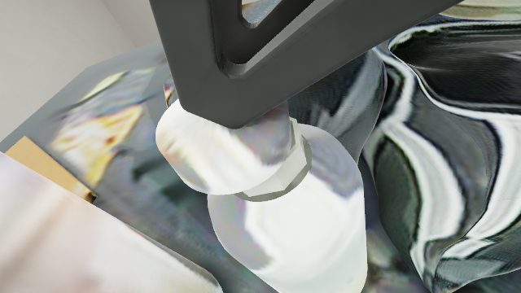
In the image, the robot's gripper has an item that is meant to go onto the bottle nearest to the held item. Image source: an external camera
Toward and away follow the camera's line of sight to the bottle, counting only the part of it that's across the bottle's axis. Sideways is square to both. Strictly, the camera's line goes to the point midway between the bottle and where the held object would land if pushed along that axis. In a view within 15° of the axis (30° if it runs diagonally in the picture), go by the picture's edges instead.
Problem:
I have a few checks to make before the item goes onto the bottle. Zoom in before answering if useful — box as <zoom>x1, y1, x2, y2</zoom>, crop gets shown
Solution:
<zoom>160, 93, 360, 293</zoom>
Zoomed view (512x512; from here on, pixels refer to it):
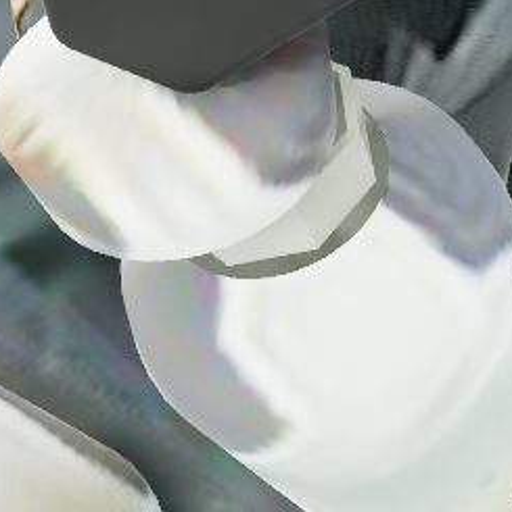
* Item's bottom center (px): (186, 131)
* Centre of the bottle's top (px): (246, 123)
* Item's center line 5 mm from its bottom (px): (175, 103)
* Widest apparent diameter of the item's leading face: 305 px
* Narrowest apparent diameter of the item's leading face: 213 px
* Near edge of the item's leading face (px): (241, 245)
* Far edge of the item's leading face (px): (148, 51)
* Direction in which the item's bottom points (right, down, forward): [0.18, 0.66, 0.73]
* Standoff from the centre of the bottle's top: 6 mm
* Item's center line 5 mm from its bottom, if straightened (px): (169, 103)
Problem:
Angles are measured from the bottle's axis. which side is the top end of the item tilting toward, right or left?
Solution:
right
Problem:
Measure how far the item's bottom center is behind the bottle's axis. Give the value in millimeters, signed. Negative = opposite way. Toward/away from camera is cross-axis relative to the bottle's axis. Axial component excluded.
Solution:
-3
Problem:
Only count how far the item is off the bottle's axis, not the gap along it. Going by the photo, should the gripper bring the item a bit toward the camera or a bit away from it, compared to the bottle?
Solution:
A bit away from the camera, 3 mm.
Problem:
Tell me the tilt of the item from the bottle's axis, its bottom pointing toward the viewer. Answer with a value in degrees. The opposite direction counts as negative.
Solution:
-5
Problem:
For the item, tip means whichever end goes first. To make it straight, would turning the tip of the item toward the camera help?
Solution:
Yes
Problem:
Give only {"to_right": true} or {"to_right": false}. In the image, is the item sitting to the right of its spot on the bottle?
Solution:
{"to_right": false}
